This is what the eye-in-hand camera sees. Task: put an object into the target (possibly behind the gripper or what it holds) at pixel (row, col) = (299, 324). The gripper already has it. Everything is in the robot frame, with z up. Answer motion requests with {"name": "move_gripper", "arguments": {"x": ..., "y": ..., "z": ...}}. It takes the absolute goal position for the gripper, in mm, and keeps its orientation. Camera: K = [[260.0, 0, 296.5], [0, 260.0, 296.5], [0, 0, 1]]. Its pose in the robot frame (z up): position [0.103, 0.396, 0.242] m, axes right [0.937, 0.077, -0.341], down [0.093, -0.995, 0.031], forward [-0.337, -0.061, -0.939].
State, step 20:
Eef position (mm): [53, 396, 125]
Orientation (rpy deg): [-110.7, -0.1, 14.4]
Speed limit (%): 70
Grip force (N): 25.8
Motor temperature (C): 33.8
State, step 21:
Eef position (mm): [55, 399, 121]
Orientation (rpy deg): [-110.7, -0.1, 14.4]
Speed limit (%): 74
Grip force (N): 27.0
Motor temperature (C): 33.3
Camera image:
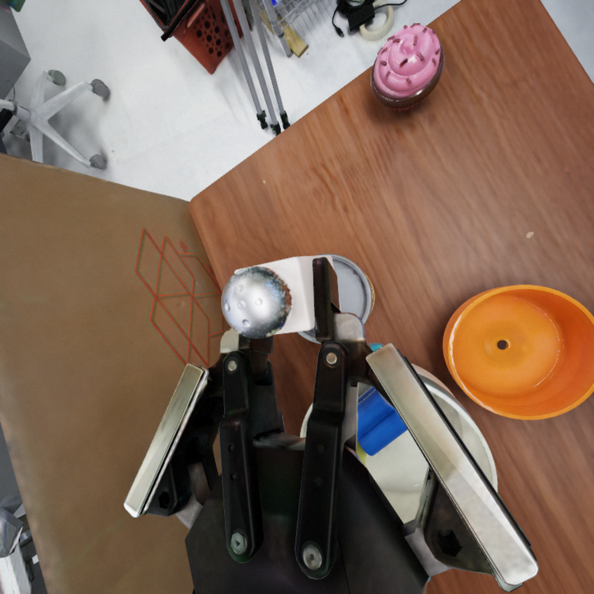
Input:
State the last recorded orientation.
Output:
[-110.7, -0.1, 14.4]

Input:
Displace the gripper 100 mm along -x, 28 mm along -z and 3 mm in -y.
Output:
{"name": "move_gripper", "arguments": {"x": -45, "y": 396, "z": 93}}

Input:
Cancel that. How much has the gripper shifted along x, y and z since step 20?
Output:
[2, 3, -4]

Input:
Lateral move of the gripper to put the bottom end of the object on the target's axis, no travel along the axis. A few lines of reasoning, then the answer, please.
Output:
Now at [55, 399, 121]
Move by [2, -7, 0]
x: 55 + 2 = 57
y: 399 - 7 = 392
z: 121 + 0 = 121
Final answer: {"name": "move_gripper", "arguments": {"x": 57, "y": 392, "z": 121}}
